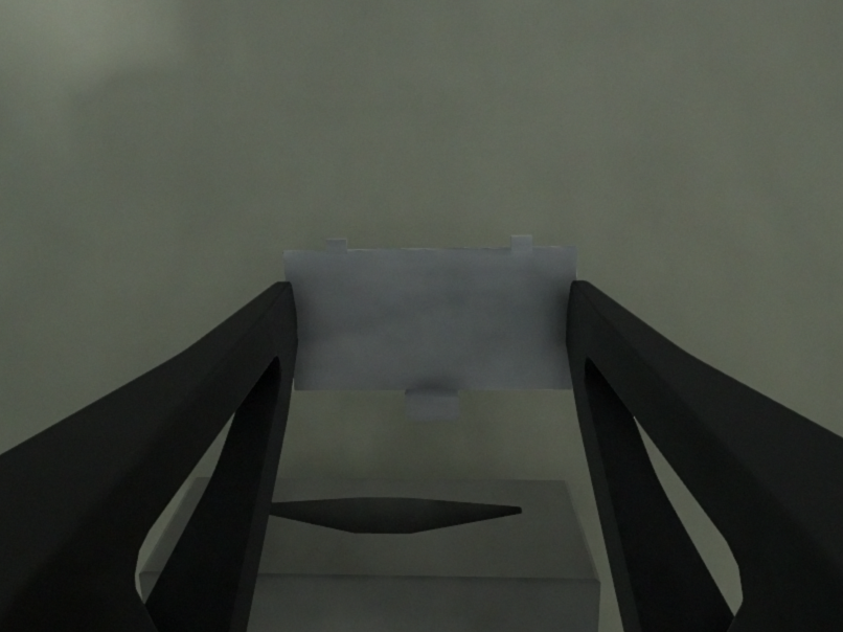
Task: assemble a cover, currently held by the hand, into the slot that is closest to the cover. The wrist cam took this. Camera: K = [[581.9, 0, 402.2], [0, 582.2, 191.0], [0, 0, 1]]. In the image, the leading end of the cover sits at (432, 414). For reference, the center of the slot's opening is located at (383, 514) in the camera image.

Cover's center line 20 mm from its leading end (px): (430, 326)
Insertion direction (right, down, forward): [0.03, 0.98, 0.22]
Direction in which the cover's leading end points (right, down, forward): [0.03, 0.97, 0.22]

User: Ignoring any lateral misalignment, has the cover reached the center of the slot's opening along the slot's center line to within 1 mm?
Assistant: No
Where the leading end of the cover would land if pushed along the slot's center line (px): (434, 533)
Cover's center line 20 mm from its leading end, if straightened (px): (430, 326)

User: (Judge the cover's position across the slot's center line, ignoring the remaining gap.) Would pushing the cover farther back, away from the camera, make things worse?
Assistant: No

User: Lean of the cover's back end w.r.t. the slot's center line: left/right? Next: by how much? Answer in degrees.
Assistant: 0°
